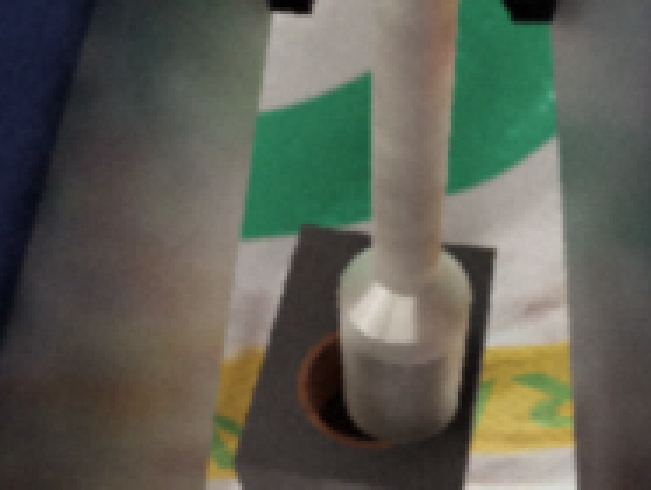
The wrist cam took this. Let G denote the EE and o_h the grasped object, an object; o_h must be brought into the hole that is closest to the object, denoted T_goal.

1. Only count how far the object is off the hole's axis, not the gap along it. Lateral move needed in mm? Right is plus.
-4 mm
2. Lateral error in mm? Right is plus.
4 mm
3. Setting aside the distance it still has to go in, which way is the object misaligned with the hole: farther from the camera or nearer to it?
Nearer
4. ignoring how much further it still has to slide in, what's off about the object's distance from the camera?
it's too close
